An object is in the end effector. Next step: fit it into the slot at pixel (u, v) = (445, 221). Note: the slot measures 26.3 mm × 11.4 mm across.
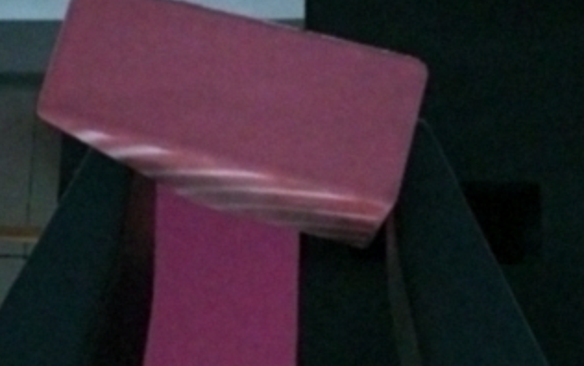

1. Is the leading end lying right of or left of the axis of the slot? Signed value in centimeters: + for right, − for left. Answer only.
-2.16
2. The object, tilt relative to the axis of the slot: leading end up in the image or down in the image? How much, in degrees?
down, 0.1°
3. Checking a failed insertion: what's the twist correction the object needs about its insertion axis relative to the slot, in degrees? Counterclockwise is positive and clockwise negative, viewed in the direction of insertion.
13.5°
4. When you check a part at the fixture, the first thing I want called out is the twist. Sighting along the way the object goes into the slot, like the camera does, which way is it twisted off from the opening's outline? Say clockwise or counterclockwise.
clockwise
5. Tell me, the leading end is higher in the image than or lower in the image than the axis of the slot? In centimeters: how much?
higher, 0.42 cm
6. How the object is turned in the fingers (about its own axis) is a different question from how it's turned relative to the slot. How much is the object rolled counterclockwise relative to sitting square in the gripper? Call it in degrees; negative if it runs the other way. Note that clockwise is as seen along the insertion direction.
-15.7
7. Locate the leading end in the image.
(289,190)
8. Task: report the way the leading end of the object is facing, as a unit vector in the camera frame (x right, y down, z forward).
[0.04, 0.19, 0.98]
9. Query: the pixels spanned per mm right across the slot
7.3
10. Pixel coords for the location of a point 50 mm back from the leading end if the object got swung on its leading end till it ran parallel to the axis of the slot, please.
(257,140)
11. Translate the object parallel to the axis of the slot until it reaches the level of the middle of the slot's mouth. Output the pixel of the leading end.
(289,191)
